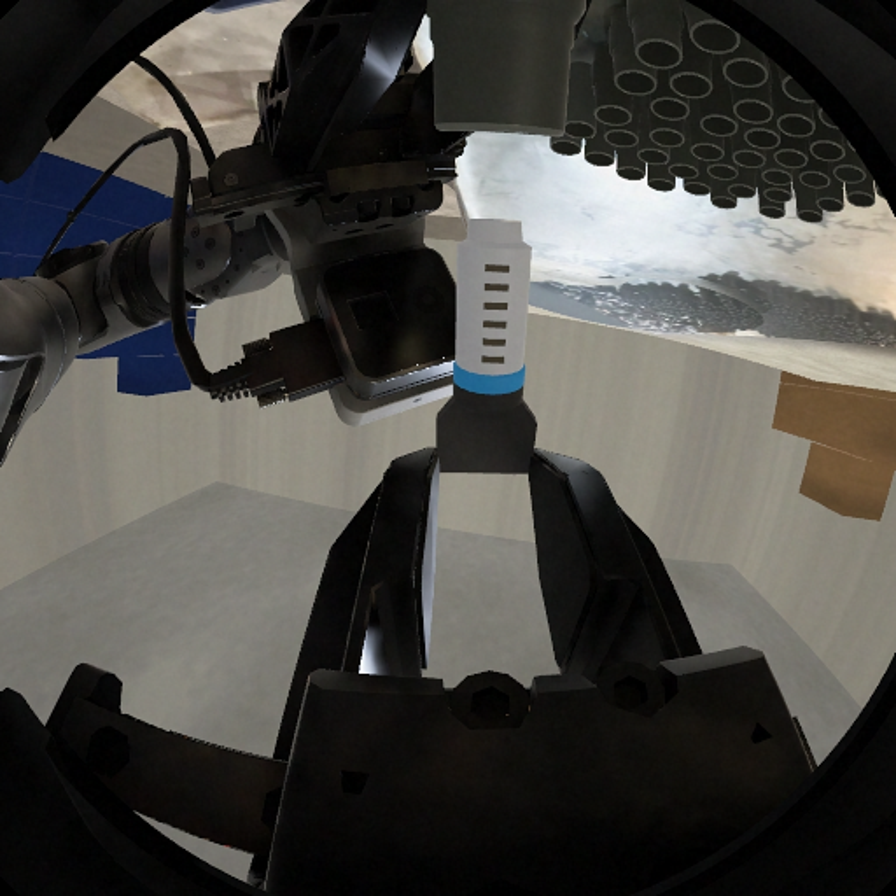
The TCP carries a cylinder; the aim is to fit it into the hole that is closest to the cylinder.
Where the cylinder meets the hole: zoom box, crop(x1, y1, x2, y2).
crop(210, 10, 690, 490)
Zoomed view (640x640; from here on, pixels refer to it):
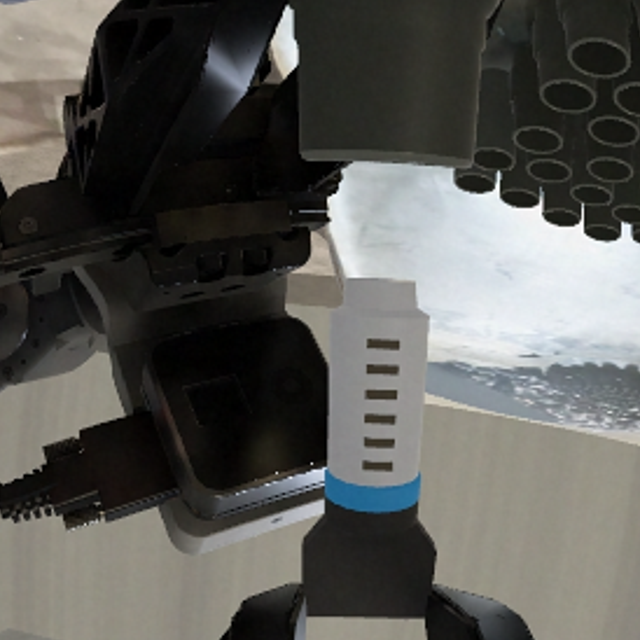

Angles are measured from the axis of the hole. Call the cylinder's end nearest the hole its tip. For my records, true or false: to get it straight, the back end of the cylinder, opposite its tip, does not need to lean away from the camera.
False

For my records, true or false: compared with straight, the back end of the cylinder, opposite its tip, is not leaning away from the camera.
True

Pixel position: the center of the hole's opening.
(386, 161)

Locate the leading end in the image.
(381, 279)

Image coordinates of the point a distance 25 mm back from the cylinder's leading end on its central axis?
(374, 439)

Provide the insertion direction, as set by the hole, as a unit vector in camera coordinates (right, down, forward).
[0.00, -0.74, -0.67]

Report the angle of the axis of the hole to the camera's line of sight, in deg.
89

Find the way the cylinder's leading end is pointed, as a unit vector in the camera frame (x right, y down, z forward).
[0.00, -0.84, -0.55]

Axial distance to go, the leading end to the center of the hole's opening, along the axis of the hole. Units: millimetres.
18 mm

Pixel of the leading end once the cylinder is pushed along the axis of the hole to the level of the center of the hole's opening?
(384, 161)
